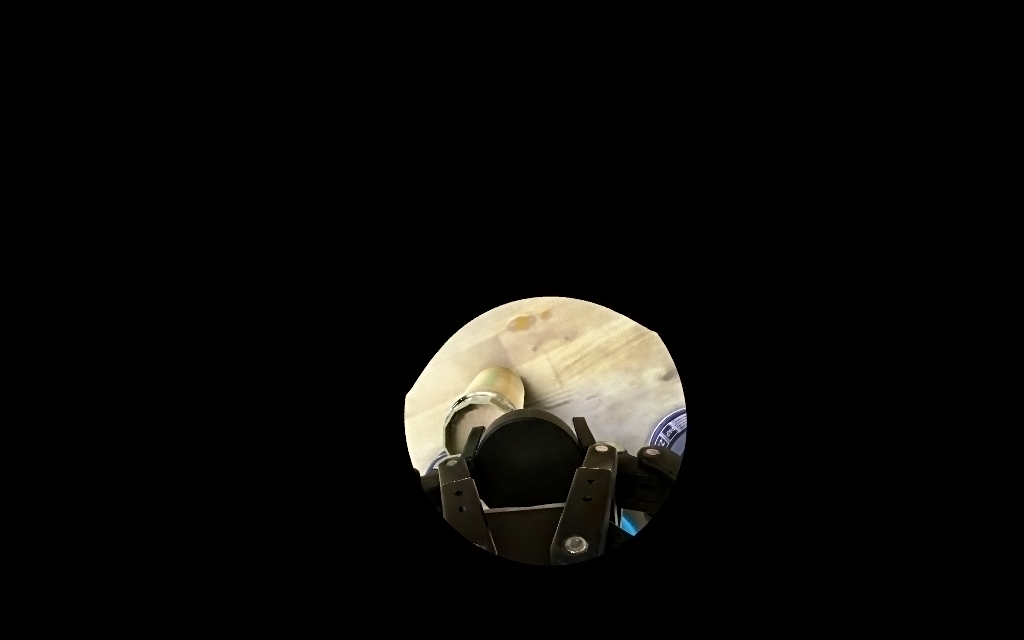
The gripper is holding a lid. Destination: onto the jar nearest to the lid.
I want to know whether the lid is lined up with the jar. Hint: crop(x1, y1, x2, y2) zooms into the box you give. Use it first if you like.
crop(310, 290, 640, 620)
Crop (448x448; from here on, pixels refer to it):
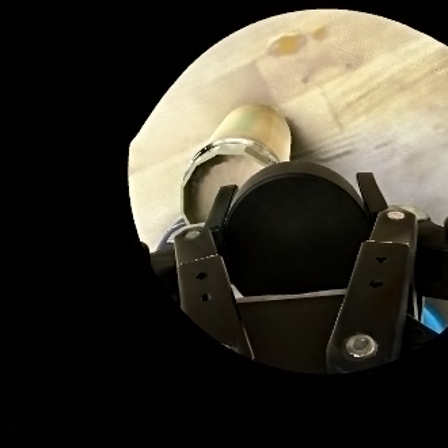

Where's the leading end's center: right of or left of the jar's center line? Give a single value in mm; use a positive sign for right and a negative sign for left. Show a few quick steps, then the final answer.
Leading end at (297, 229), jar at (230, 201)
Gap along the axis ≈ 26.6 mm
Pushed straight on, it lands at (298, 198)
Its miss has a component of 65.9 px right
Scale that way ≈ 2.4 px/mm
Offset = 65.9 / 2.4 = 27.5 mm
Answer: +27.5

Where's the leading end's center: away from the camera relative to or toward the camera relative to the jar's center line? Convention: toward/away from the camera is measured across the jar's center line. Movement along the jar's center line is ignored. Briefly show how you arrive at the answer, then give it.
Leading end at (297, 229), jar at (230, 201)
Gap along the axis ≈ 26.6 mm
Pushed straight on, it lands at (298, 198)
Its miss has a component of 18.6 px toward the camera
Scale that way ≈ 2.33 px/mm
Offset = 18.6 / 2.33 = 8.0 mm
Answer: toward
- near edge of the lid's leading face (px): (312, 161)
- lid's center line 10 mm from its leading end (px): (297, 243)
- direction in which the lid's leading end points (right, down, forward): [0.07, -0.06, 1.00]
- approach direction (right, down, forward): [0.07, -0.05, 1.00]
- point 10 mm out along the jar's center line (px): (226, 211)
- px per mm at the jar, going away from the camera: 2.3
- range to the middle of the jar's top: 19.7 cm
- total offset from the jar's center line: 28.6 mm
